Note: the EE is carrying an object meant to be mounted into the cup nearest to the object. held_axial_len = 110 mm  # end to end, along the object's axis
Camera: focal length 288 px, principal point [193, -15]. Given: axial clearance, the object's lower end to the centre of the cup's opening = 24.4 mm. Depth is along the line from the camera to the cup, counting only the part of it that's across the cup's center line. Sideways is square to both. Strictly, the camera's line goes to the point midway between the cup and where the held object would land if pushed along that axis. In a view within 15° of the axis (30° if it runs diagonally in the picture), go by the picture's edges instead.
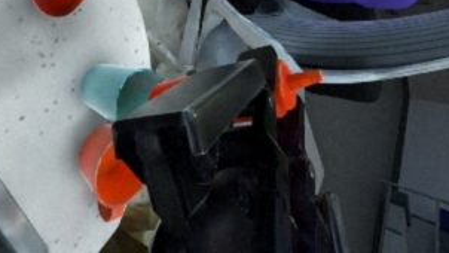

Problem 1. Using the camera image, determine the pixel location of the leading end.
[163, 108]
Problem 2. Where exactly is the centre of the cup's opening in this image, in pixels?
[141, 100]
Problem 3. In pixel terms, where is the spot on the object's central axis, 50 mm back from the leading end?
[223, 101]
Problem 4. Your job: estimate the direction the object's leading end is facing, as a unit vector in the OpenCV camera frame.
[-0.82, 0.30, 0.49]
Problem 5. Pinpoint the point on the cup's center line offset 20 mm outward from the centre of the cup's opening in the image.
[158, 106]
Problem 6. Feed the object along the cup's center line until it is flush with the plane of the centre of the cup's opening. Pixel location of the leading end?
[142, 100]
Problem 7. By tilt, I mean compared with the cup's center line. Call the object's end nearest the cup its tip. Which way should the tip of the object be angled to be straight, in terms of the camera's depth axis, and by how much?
Away from the camera, 3°
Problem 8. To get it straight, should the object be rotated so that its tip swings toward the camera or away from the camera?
Away from the camera
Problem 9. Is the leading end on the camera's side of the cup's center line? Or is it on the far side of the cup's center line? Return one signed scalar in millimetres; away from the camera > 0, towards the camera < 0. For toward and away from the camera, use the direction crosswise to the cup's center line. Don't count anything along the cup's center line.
0.3
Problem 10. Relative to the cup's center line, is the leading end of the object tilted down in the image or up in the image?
Down
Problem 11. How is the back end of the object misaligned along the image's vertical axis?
Tilted up
